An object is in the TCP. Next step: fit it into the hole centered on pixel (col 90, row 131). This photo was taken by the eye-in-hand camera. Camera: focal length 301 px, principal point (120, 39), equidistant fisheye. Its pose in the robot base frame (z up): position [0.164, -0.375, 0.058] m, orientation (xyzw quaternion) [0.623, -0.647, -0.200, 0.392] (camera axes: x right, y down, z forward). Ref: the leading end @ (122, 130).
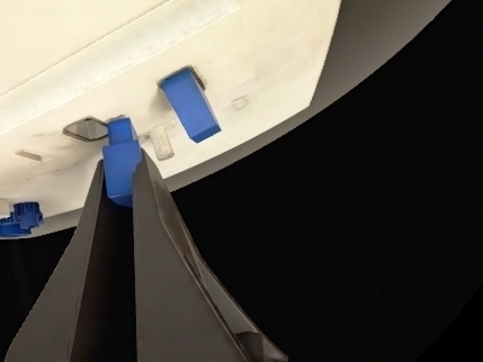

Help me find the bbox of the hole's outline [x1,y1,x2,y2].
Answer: [66, 119, 115, 140]
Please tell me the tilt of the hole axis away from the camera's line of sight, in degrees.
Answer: 68
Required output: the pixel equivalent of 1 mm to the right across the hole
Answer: 2.8
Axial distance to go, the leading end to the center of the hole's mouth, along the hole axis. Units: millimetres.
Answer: 3 mm
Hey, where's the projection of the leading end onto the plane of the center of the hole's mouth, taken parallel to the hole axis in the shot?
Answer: (120, 122)
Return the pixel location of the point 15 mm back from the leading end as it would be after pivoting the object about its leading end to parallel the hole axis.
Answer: (134, 169)
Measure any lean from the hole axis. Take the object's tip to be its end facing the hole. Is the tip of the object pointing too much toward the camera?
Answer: No
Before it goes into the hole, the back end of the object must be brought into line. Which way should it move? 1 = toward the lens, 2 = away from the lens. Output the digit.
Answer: 2
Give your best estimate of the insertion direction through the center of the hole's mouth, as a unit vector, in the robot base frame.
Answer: [0.00, 0.00, -1.00]
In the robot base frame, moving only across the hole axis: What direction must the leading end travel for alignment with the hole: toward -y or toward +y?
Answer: +y
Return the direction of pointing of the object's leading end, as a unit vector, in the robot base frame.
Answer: [-0.06, -0.14, -0.99]
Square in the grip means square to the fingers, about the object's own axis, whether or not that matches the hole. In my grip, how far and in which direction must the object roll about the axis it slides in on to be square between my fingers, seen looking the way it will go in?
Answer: 16° counterclockwise
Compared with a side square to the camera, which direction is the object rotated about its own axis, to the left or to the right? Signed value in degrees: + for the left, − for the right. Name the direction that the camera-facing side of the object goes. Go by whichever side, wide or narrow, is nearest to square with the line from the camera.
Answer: 9
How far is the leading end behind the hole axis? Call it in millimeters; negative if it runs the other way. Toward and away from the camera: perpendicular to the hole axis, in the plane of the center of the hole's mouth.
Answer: -1
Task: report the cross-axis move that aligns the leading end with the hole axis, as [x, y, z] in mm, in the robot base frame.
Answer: [-2.3, 10.9, 0.0]
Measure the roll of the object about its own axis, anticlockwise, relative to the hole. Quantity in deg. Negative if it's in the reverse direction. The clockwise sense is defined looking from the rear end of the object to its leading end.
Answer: -16
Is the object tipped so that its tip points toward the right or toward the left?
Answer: Its tip points toward the right.
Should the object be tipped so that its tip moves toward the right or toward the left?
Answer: Its tip should move toward the left.
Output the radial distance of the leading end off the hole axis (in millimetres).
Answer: 11
